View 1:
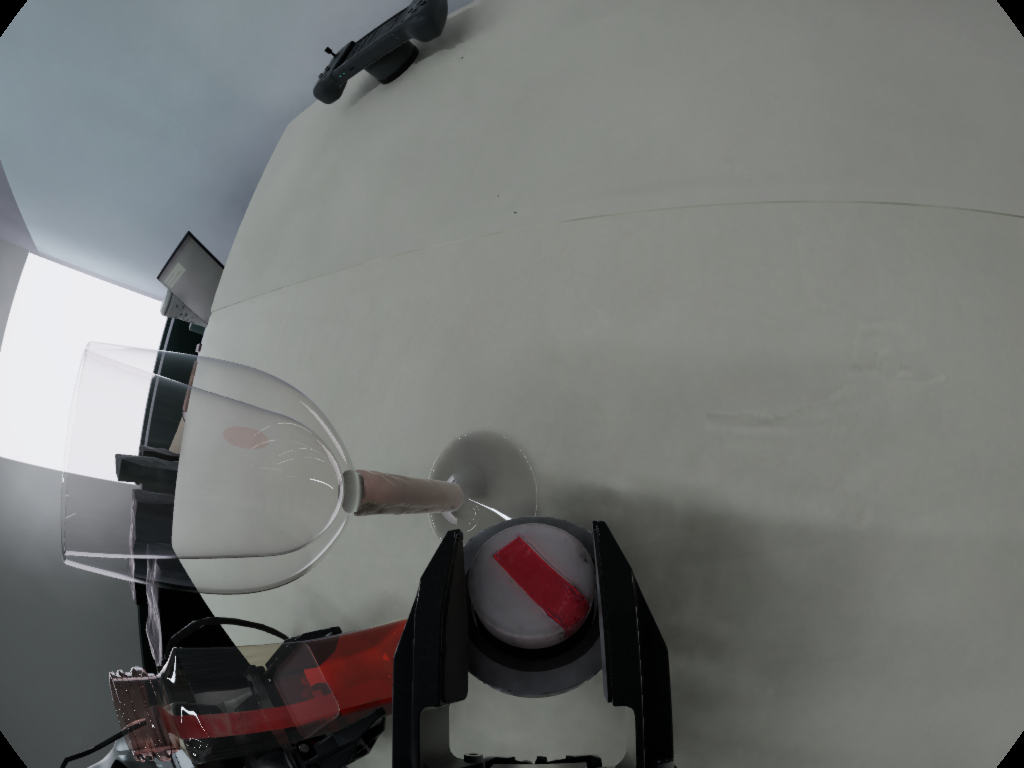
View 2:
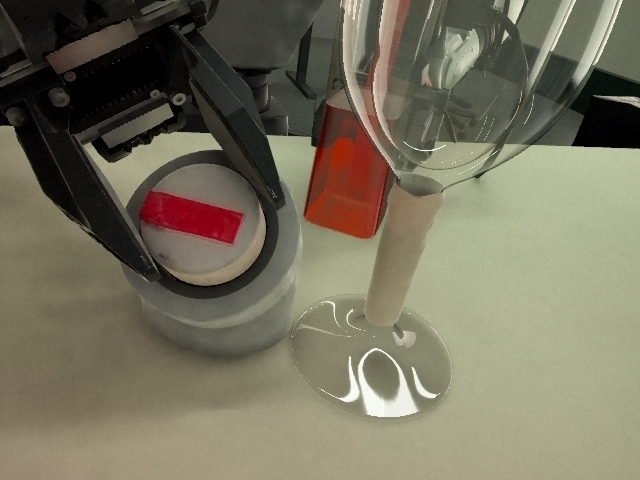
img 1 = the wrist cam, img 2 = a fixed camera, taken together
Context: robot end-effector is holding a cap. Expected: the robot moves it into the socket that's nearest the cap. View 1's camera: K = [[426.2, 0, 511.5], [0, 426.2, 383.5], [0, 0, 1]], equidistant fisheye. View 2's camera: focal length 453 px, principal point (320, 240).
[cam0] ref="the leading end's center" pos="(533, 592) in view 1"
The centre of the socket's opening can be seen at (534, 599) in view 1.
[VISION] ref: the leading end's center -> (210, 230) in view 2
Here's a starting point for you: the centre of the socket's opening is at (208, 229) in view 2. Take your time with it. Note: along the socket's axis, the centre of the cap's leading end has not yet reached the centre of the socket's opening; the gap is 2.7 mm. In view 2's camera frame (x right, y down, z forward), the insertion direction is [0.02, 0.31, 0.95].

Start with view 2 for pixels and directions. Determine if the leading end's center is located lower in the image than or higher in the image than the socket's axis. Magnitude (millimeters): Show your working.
Leading end at (210, 230), socket at (208, 229)
Gap along the axis ≈ 2.7 mm
Pushed straight in, it lands at (211, 233)
Its miss has a component of 3.7 px down in the image
Scale that way ≈ 2.65 px/mm
Offset = 3.7 / 2.65 = 1.4 mm
Answer: lower, 1.4 mm
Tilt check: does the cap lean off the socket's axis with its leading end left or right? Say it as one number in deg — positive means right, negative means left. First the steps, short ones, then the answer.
Leading end at (210, 230)
10 mm back along its center line: (203, 220)
If it were straight, that would be at (202, 220)
The difference has a component of 0.7 px right
At about 3.01 px/mm, that's 0.7 / 3.01 = 0.2 mm
Its tail end leans asin(0.2 / 10) = 1° that way, so its leading end points left
Answer: -1
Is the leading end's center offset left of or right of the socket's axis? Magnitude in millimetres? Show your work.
Leading end at (210, 230), socket at (208, 229)
Gap along the axis ≈ 2.7 mm
Pushed straight in, it lands at (211, 233)
Its miss has a component of 3.5 px right
Scale that way ≈ 2.79 px/mm
Offset = 3.5 / 2.79 = 1.3 mm
Answer: right, 1.3 mm
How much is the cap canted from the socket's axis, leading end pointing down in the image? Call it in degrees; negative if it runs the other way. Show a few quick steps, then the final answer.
Leading end at (210, 230)
10 mm back along its center line: (203, 220)
If it were straight, that would be at (202, 220)
The difference has a component of 0.0 px down in the image
At about 2.85 px/mm, that's 0.0 / 2.85 = 0.0 mm
Its tail end leans asin(0.0 / 10) = 0° that way
Answer: 0
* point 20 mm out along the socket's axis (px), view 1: (533, 580)
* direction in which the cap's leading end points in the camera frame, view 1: [0.08, 0.72, 0.69]
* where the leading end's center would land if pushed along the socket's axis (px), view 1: (533, 594)
